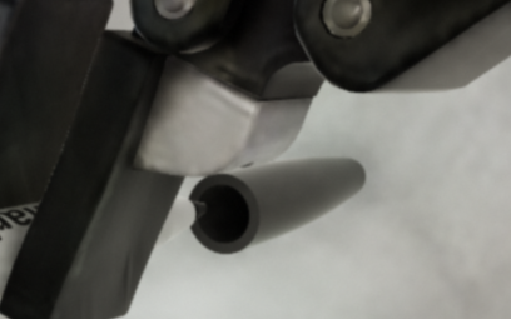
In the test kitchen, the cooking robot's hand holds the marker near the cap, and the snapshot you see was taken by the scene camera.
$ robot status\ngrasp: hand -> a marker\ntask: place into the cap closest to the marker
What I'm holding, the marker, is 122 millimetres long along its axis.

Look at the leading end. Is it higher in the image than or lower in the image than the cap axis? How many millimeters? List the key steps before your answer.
Leading end at (204, 207), cap at (222, 213)
Gap along the axis ≈ 7.5 mm
Pushed straight in, it lands at (227, 201)
Its miss has a component of 10.9 px up in the image
Scale that way ≈ 6.35 px/mm
Offset = 10.9 / 6.35 = 1.7 mm
So: Higher, 1.7 mm

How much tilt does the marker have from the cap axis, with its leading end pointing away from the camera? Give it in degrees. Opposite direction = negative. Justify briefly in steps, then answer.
If it were straight, the marker would be seen about 30° from end-on
It's seen about 29° from end-on
Its rear end leans 30 - 29 = 1° towards the camera, so its leading end points away from the camera
So: 1

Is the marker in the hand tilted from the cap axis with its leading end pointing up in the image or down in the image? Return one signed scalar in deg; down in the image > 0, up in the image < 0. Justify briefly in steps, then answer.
Leading end at (204, 207)
50 mm back along its center line: (15, 250)
If it were straight, that would be at (10, 263)
The difference has a component of 11.1 px up in the image
At about 7.94 px/mm, that's 11.1 / 7.94 = 1.4 mm
Its rear end leans asin(1.4 / 50) = 2° that way, so its leading end points down in the image
So: 2

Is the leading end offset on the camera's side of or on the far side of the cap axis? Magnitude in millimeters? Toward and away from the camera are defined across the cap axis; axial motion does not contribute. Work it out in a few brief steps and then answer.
Leading end at (204, 207), cap at (222, 213)
Gap along the axis ≈ 7.5 mm
Pushed straight in, it lands at (227, 201)
Its miss has a component of 8.3 px towards the camera
Scale that way ≈ 5.6 px/mm
Offset = 8.3 / 5.6 = 1.5 mm
So: Camera's side, 1.5 mm
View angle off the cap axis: 30 degrees
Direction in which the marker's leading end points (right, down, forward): [0.59, -0.12, 0.80]
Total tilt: 2 degrees
